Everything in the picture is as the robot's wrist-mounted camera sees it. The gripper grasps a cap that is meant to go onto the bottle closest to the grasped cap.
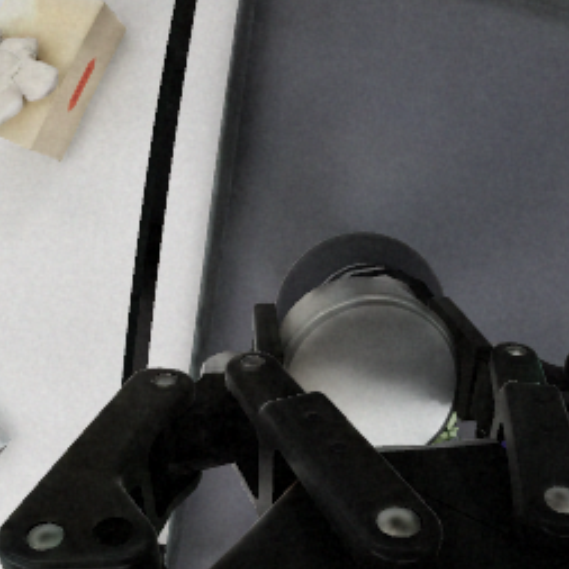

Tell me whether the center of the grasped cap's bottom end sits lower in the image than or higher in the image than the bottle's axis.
Lower
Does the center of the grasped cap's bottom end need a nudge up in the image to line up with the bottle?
Yes
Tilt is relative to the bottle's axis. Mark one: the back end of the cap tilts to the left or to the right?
right
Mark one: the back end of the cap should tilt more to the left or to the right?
left
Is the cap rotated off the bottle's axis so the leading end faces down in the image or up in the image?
Up
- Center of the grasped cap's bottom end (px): [355, 360]
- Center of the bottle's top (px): [381, 339]
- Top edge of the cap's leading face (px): [359, 276]
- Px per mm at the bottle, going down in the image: 3.2
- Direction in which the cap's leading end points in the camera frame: [0.03, -0.22, 0.97]
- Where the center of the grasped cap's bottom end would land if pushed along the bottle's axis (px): [353, 355]
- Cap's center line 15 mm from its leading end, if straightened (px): [361, 370]
